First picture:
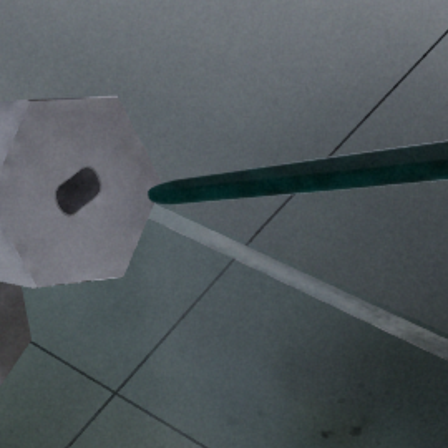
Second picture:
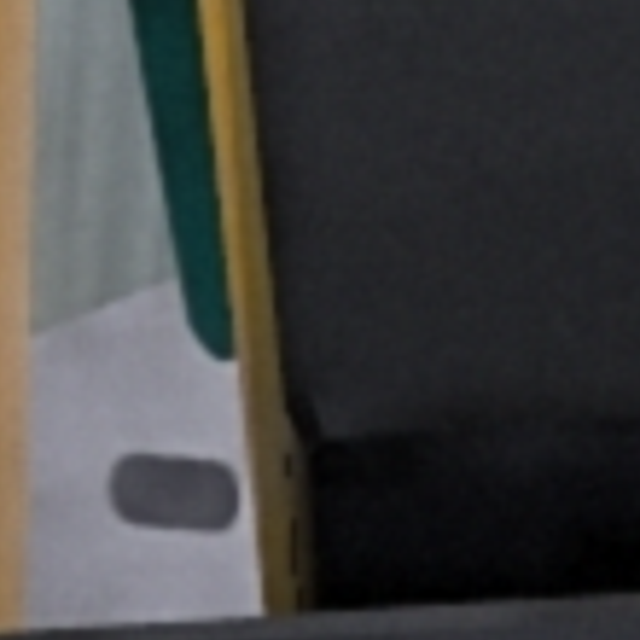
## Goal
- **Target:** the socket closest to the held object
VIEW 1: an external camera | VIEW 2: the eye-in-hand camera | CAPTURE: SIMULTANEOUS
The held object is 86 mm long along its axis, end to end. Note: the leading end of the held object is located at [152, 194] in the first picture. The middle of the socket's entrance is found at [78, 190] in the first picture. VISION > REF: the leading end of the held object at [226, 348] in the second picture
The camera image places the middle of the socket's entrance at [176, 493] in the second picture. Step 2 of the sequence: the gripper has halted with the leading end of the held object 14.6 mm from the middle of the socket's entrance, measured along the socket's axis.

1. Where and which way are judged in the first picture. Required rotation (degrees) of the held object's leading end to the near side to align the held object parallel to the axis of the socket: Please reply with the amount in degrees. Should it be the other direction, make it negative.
-13
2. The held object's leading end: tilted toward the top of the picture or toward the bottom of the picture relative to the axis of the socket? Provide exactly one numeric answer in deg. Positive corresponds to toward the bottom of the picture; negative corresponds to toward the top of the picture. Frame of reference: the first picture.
8
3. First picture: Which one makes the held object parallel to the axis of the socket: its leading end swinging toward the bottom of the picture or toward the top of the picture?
Up
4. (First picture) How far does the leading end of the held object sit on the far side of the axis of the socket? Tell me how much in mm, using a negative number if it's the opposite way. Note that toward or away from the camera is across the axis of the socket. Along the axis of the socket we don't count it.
0.2
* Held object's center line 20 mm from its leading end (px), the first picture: [310, 175]
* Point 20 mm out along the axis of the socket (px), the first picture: [182, 196]
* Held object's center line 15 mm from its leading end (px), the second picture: [204, 173]
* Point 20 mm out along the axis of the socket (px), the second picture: [251, 291]
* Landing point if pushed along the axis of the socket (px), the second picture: [173, 491]
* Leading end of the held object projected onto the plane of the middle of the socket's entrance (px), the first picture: [79, 190]
